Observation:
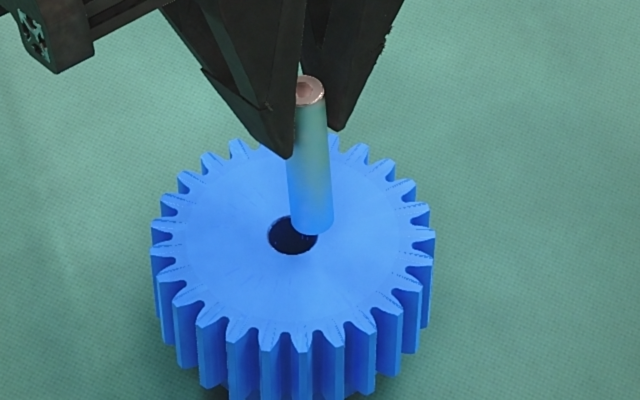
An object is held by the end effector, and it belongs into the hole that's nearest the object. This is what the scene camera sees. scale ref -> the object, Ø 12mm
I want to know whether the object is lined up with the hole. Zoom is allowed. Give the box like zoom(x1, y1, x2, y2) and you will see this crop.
zoom(230, 60, 450, 280)
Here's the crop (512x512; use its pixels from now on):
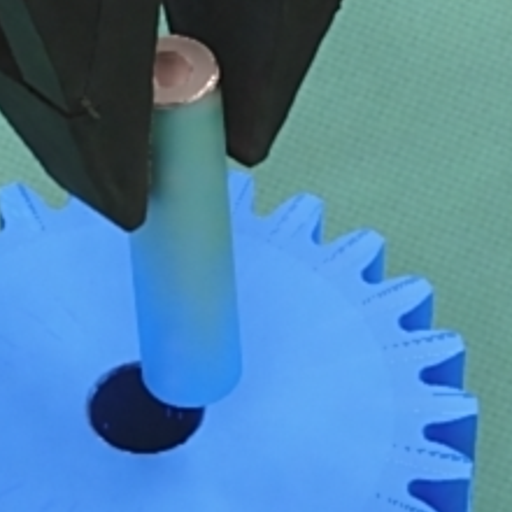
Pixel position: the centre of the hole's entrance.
[145, 407]
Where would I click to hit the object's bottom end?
[192, 372]
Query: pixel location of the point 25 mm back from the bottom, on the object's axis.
[179, 226]
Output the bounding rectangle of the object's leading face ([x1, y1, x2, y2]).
[142, 336, 242, 409]
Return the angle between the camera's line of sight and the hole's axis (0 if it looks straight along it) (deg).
39 degrees
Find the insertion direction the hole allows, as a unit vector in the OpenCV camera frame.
[0.00, 0.64, 0.77]
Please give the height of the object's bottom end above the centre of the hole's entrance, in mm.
10.9 mm
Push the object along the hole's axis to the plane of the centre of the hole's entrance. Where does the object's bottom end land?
[192, 429]
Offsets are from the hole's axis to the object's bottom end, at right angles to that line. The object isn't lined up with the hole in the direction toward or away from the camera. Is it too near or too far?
Too near
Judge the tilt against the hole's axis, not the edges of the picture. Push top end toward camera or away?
toward
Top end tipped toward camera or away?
away
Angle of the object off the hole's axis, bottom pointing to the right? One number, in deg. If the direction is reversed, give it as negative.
3
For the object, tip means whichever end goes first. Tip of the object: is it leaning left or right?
Right.
